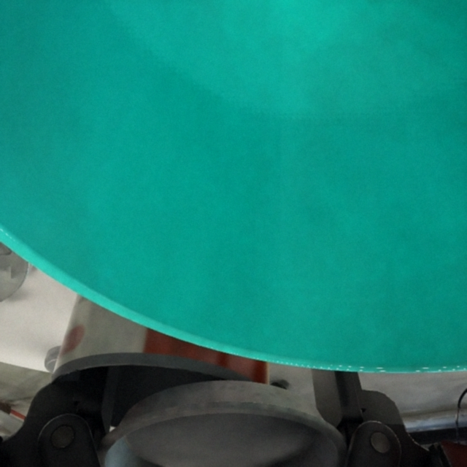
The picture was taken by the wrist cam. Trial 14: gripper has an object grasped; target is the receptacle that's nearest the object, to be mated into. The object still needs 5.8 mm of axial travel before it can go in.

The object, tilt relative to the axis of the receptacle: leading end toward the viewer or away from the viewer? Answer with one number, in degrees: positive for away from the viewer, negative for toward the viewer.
10

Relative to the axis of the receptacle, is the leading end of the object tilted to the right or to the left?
left

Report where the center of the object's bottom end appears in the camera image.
(222, 432)

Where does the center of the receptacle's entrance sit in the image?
(160, 406)

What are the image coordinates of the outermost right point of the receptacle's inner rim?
(263, 416)

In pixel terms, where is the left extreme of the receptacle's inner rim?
(54, 397)

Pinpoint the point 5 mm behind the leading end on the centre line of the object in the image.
(222, 450)

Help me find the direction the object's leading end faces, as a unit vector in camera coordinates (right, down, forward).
[-0.03, -0.66, 0.75]

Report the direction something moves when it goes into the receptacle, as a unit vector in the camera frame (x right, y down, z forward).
[0.05, -0.77, 0.64]

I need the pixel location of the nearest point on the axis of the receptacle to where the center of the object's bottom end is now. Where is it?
(156, 428)

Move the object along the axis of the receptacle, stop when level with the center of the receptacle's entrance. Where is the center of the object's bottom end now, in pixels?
(223, 410)
